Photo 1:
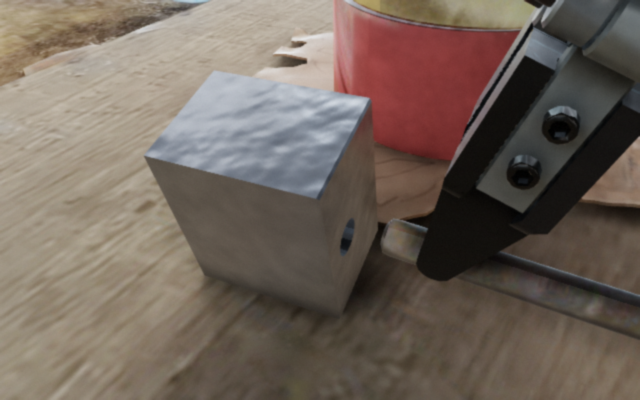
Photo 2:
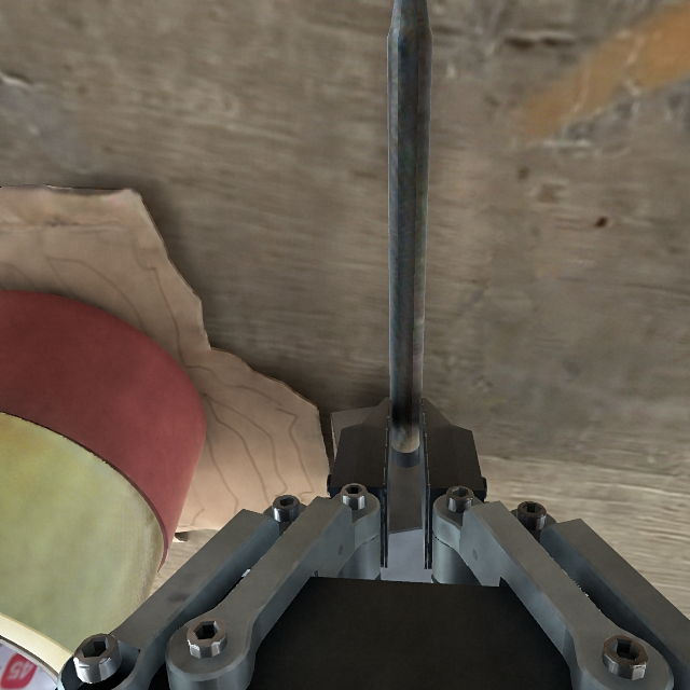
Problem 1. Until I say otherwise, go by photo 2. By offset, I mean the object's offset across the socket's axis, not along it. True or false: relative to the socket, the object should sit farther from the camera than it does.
True

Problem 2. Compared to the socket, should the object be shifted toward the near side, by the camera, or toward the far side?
Toward the far side, 4 mm.

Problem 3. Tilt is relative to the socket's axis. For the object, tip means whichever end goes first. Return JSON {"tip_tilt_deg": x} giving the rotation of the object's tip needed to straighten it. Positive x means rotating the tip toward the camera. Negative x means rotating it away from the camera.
{"tip_tilt_deg": -5}
